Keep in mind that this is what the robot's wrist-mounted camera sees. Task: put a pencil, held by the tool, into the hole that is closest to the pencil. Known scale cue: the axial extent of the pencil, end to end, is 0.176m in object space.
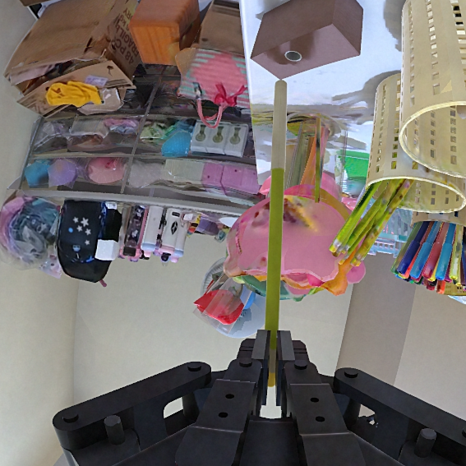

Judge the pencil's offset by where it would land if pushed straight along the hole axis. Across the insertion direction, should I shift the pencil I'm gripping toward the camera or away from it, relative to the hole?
I should shift it toward the camera.
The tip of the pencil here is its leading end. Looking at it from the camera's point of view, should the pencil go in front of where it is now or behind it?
front
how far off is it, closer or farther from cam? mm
farther, 6.4 mm
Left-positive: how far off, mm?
3.7 mm
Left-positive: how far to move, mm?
-3.7 mm
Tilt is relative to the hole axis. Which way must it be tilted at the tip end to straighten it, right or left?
right
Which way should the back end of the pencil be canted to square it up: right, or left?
It should be canted left.
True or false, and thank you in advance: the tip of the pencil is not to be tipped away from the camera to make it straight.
True
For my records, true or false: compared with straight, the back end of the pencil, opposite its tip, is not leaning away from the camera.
True
